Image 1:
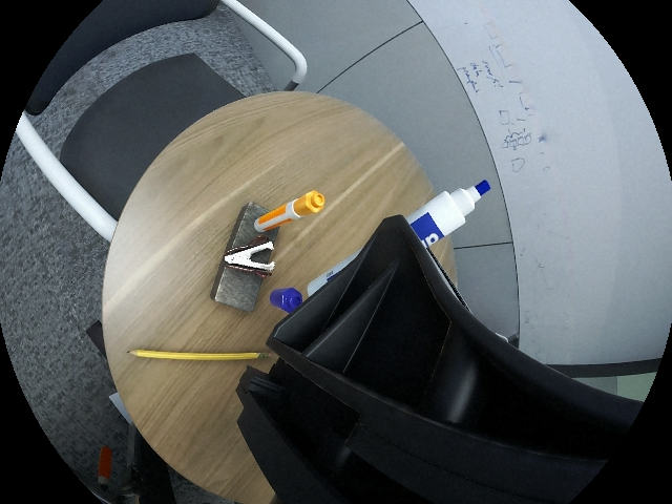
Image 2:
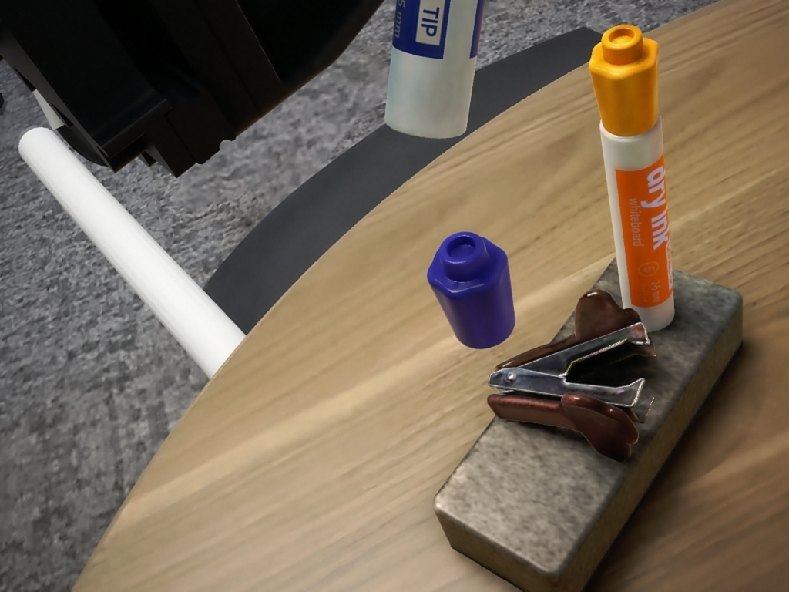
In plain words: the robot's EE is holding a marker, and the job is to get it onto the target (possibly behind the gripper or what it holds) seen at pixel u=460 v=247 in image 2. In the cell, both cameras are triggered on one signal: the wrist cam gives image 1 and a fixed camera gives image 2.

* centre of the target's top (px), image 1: (296, 301)
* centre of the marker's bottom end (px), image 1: (317, 294)
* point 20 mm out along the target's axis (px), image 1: (312, 304)
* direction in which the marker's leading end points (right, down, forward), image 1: [-0.72, 0.51, 0.47]
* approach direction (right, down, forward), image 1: [-0.66, 0.08, 0.75]
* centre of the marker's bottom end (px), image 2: (425, 125)
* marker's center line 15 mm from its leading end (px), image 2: (434, 55)
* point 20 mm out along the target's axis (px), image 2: (441, 184)
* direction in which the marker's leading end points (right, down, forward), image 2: [-0.11, 0.88, 0.46]
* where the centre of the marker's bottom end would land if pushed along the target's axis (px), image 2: (455, 224)
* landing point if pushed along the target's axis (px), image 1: (292, 292)
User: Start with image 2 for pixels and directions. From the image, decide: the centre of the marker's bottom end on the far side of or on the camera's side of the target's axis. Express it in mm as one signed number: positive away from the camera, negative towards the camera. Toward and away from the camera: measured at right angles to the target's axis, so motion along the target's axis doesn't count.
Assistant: 7.7
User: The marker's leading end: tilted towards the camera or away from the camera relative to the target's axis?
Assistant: towards
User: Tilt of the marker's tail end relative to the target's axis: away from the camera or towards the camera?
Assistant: away
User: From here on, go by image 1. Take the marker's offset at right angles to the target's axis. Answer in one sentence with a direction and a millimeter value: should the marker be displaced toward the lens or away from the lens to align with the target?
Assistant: It should be displaced 4.6 mm away from the lens.
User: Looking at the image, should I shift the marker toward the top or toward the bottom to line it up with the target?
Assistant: Shift it toward the bottom of the image.
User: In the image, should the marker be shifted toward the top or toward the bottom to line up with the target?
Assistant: Toward the bottom
